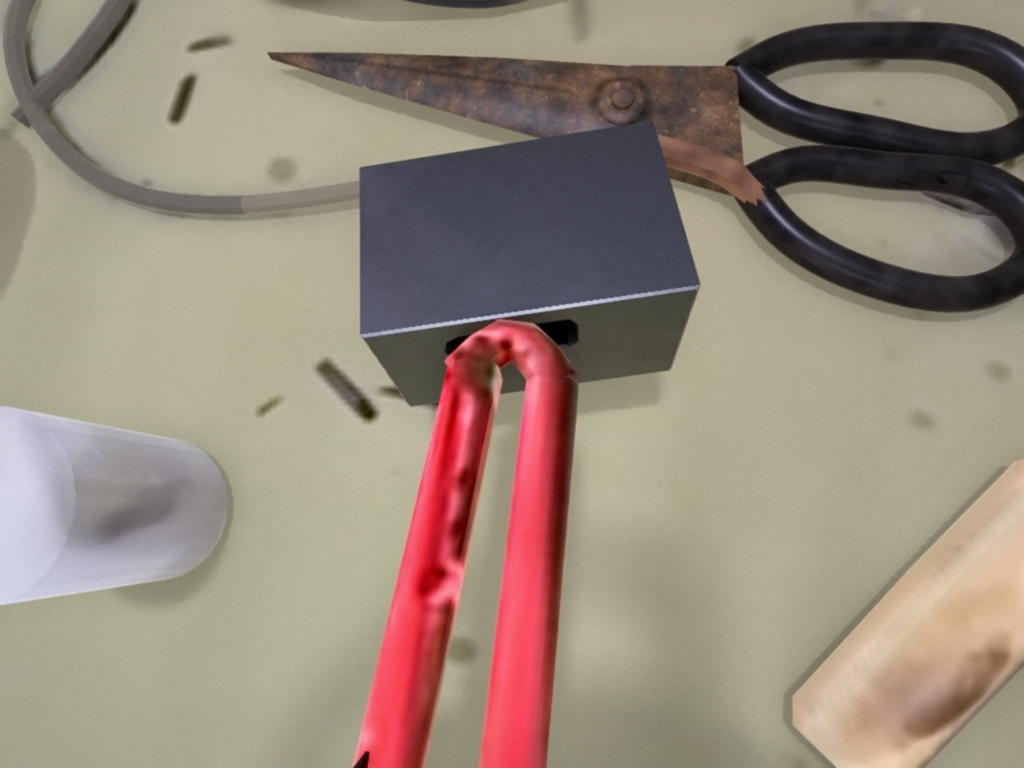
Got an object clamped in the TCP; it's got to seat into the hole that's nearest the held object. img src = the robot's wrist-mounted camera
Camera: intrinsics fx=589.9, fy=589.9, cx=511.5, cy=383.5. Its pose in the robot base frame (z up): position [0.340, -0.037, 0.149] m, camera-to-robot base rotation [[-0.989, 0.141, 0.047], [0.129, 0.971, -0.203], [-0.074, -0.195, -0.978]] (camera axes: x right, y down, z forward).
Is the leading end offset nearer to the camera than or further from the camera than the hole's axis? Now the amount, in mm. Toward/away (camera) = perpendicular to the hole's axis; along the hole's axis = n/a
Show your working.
Leading end at (517, 323), hole at (511, 342)
Gap along the axis ≈ 1.4 mm
Pushed straight in, it lands at (516, 315)
Its miss has a component of 25.5 px nearer to the camera
Scale that way ≈ 2.86 px/mm
Offset = 25.5 / 2.86 = 8.9 mm
Final answer: nearer, 8.9 mm
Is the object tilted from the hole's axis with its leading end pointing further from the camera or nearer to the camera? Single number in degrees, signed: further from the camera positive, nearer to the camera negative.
-2
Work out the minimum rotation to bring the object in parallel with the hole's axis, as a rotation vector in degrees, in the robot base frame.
[1, -3, 15]
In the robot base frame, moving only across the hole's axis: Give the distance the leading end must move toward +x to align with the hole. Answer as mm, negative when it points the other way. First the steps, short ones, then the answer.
Move to the right ≈ -1.5 mm, along [-1.00, 0.01, -0.03]
Move further from the camera ≈ 8.9 mm, along [0.04, 0.22, -0.97]
x: -1.5 × -1.0 + 8.9 × 0.04 = 1.9 mm
Final answer: 1.9
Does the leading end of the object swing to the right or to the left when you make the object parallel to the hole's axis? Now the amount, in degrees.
left, 15 degrees
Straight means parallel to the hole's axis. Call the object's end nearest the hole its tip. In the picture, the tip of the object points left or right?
right
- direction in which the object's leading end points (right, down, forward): [0.15, -0.92, 0.37]
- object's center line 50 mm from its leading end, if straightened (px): (560, 652)
